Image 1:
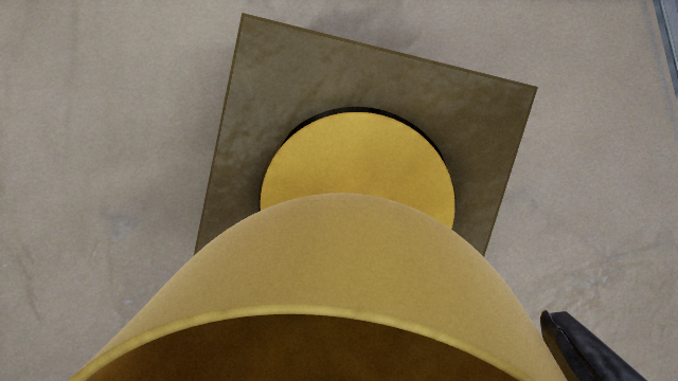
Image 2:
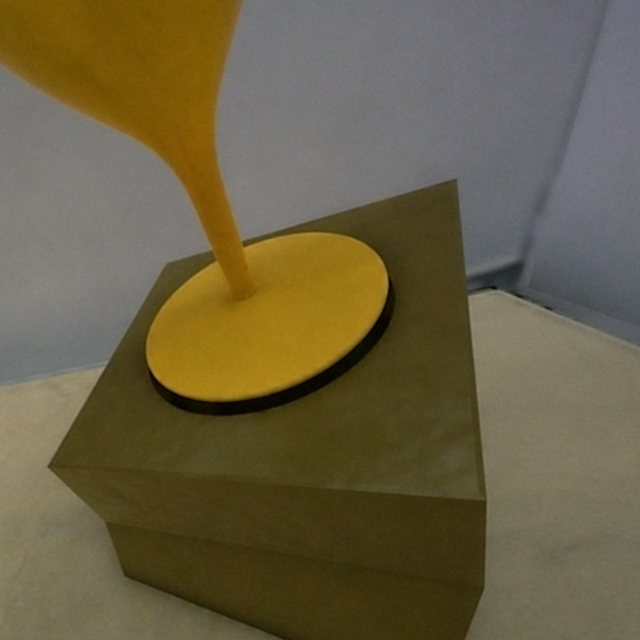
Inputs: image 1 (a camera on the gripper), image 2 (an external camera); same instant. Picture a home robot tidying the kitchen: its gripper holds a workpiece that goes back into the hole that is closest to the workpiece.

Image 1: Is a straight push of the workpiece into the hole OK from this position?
No. Tilt the workpiece's rear end 3 degrees up in the image, pivoting on its leading end. Then push it straight in.
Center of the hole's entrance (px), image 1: [356, 206]
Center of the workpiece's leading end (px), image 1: [356, 207]
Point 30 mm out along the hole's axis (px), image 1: [352, 226]
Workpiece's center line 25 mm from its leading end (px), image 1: [355, 228]
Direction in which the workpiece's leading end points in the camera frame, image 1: [0.05, -0.27, 0.96]
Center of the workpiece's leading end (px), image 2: [252, 312]
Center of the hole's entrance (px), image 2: [255, 324]
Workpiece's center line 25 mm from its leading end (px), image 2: [227, 247]
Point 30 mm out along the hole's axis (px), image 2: [223, 244]
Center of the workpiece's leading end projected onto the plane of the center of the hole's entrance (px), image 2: [256, 322]
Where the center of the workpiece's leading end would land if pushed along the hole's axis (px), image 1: [357, 205]
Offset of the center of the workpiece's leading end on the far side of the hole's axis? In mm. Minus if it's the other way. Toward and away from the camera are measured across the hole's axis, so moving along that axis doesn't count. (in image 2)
0.3
